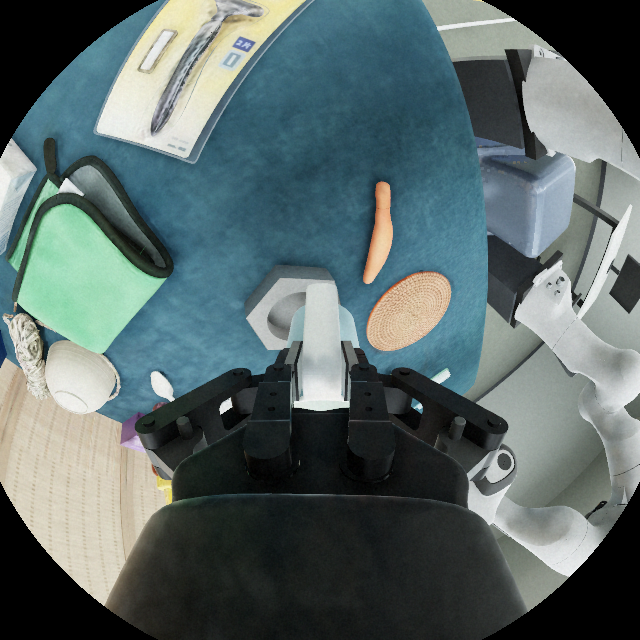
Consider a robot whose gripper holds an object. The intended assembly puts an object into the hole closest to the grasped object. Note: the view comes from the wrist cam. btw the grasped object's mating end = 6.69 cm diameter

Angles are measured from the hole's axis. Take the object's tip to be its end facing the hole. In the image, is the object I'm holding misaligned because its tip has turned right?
Yes
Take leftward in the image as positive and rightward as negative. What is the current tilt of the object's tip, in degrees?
-19°
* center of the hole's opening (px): [298, 318]
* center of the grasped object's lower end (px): [322, 322]
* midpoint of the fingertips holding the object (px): [321, 359]
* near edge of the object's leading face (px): [314, 300]
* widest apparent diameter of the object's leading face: 61 px
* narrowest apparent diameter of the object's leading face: 41 px
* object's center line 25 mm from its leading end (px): [322, 341]
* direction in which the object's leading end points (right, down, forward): [0.01, -0.73, 0.68]
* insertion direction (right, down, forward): [-0.31, -0.65, 0.70]
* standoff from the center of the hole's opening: 15.4 mm
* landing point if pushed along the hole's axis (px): [318, 313]
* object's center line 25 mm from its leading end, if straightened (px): [330, 339]
